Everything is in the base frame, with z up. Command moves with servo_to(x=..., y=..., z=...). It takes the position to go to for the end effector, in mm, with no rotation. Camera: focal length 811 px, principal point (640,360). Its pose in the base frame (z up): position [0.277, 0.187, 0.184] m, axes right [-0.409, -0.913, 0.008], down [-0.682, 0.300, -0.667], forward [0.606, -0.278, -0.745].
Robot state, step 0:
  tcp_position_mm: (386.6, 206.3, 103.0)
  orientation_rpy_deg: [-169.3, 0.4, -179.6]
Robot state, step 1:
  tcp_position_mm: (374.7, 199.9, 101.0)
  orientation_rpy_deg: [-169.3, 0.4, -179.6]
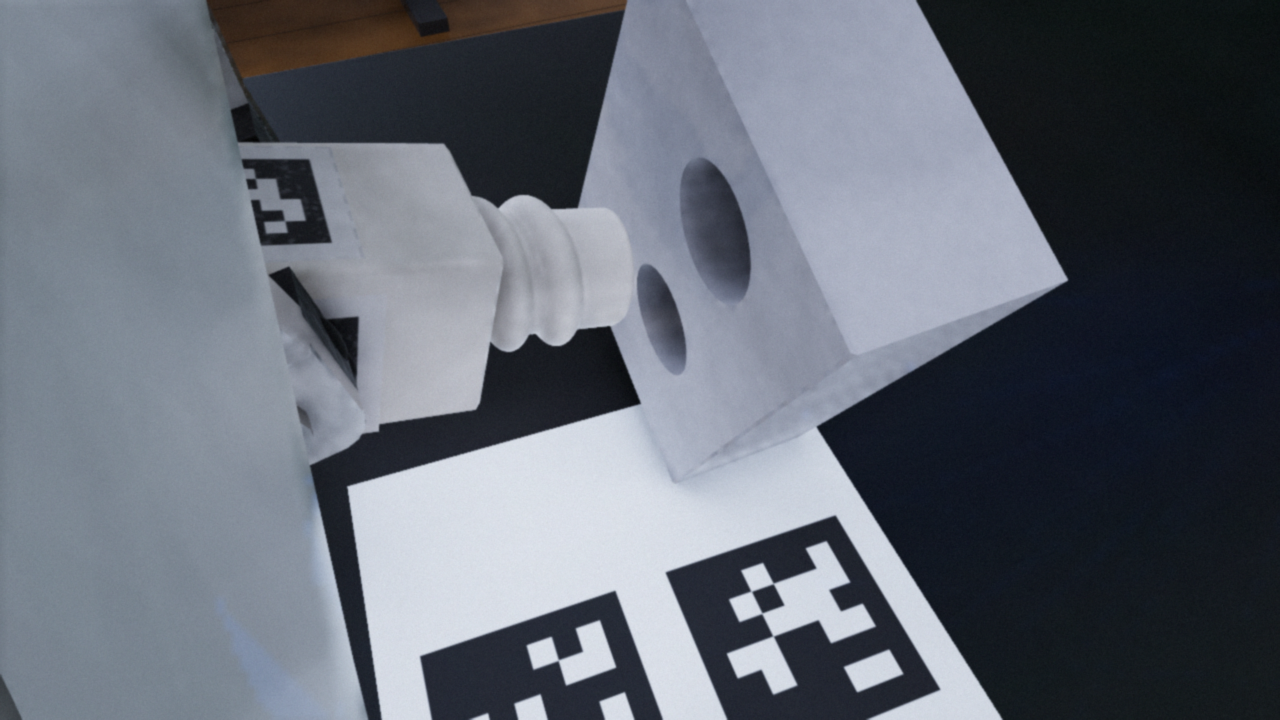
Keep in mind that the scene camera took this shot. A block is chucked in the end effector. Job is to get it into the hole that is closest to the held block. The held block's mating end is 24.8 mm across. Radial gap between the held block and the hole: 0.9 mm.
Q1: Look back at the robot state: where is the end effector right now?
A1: (374.7, 199.9, 101.0)

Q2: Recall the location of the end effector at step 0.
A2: (386.6, 206.3, 103.0)

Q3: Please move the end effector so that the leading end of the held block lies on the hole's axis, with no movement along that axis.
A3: servo_to(x=374.8, y=199.9, z=101.8)
